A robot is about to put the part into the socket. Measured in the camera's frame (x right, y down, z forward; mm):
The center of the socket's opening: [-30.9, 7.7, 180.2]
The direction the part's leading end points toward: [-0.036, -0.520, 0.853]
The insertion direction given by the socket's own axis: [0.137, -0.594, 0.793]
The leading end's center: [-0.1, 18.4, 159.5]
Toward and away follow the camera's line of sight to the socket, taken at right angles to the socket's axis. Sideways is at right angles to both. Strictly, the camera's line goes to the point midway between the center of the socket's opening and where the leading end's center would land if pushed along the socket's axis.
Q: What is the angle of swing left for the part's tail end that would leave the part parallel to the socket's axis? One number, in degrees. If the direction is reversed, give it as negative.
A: 8
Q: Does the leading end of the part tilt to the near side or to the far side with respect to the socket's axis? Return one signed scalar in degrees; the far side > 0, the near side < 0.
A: 8
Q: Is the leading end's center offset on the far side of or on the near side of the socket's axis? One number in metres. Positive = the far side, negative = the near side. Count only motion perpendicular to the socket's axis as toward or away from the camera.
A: -0.013
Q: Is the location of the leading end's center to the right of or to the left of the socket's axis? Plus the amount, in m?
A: 0.031 m right
